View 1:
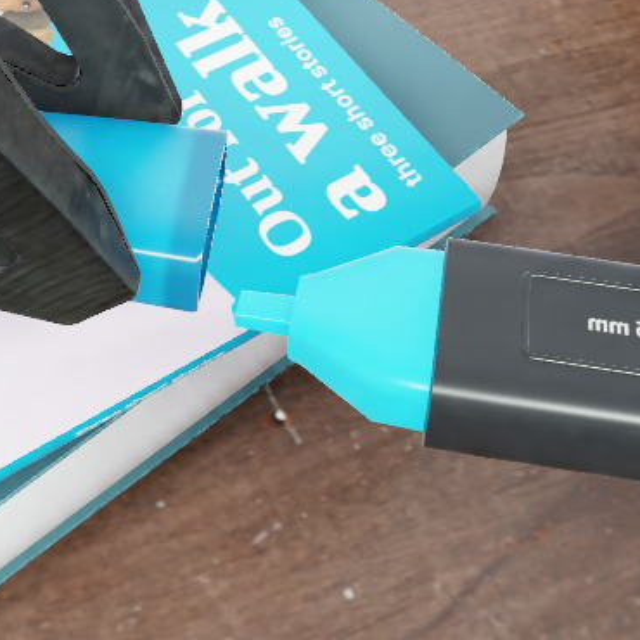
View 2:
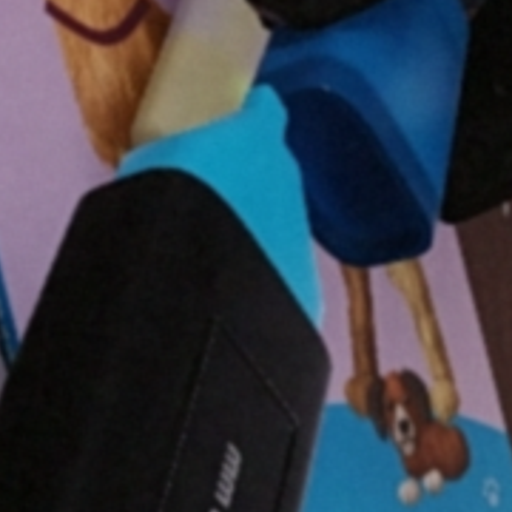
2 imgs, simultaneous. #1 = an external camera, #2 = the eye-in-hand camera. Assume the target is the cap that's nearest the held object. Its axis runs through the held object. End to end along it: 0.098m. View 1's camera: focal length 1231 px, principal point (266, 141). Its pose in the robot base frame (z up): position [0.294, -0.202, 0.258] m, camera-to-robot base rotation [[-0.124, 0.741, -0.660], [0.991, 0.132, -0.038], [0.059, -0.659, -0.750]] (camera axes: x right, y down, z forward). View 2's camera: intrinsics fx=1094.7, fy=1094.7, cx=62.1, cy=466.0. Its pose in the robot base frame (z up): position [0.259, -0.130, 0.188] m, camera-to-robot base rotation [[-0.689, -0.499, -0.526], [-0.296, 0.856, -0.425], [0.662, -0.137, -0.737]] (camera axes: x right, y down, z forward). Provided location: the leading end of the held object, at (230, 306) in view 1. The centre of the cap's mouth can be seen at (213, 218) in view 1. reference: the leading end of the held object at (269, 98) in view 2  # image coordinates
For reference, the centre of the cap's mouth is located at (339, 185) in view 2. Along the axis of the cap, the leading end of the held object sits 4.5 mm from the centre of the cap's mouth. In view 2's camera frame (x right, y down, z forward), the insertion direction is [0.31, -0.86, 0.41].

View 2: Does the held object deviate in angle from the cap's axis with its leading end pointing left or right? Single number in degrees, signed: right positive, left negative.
-1

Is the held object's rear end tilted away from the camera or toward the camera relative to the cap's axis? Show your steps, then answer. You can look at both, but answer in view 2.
If it were straight, the held object would be seen about 45° from end-on
It's seen about 39° from end-on
Its rear end leans 45 - 39 = 6° toward the camera, so its leading end points away from the camera
Final answer: Toward

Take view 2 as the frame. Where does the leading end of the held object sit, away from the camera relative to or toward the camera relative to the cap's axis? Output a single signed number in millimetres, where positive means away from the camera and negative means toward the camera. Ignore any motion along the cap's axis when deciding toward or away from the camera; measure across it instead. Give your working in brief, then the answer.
View 2: leading end at (269, 98), cap at (339, 185)
View 1: leading end at (230, 306), cap at (213, 218)
Let g be the gap along the axis, d the offset away from view 2's camera, and s the offset to the right in view 2
s ≈ -9.1 mm
In view 2 it looks -6.3 mm out along the axis: 0.74 g + 0.67 d + 0.03 s = -6.3
In view 1 it looks 3.8 mm out along the axis: 1.0 g + 0.06 d - 0.01 s = 3.8
Solving: g = 4.6 mm, d = -14.0 mm
Final answer: -14.0

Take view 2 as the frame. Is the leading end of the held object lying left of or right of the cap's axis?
Left
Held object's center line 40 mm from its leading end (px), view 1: (557, 356)
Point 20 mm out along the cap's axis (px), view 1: (359, 240)
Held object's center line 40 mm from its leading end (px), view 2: (165, 437)
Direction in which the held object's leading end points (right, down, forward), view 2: [0.29, -0.81, 0.51]
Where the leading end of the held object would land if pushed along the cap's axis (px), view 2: (280, 64)
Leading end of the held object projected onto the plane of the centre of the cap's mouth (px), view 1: (194, 301)

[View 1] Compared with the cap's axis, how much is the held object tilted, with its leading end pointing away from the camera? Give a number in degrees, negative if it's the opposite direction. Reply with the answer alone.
6

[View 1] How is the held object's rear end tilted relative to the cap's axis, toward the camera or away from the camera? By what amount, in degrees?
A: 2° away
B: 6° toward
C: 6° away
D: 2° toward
B
